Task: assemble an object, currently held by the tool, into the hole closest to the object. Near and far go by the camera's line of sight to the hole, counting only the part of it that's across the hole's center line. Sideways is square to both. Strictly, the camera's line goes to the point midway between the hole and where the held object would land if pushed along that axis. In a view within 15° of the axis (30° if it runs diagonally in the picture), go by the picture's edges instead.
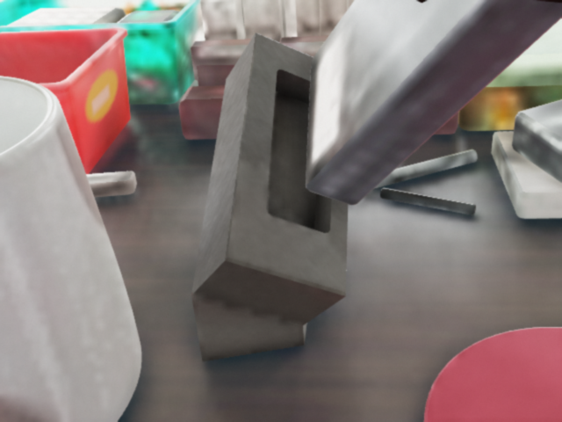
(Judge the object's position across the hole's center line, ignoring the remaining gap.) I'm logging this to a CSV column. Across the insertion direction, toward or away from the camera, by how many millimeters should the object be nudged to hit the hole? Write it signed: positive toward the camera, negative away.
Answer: 3.4
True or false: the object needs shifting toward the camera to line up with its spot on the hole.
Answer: True
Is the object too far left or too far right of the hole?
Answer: right
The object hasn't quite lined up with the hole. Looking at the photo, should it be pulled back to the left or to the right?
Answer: It should be pulled back to the left.
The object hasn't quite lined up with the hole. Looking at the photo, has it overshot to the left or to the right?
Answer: It has overshot to the right.
